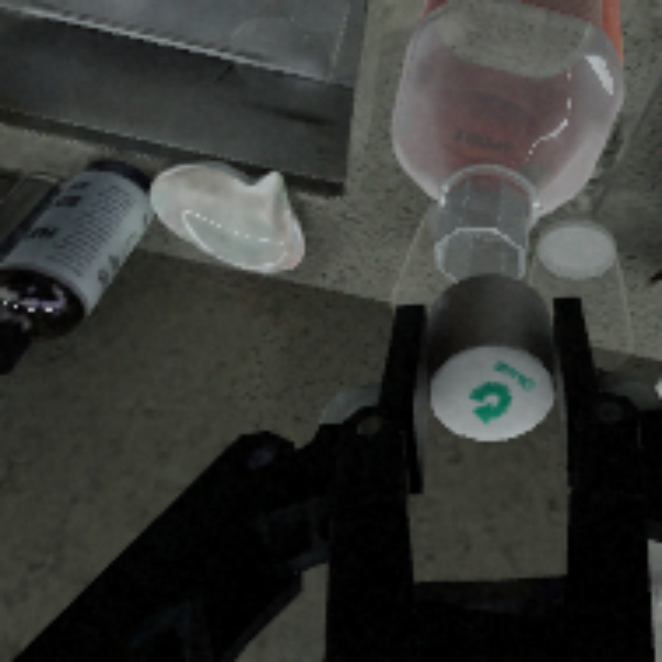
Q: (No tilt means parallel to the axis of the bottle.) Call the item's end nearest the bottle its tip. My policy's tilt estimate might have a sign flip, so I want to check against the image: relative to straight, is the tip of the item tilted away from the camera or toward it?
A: The tip is tilted away from the camera.
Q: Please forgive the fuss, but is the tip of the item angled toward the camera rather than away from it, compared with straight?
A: No
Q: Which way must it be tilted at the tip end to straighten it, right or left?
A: right
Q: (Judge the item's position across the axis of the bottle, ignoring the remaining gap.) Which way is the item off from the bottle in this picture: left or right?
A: right
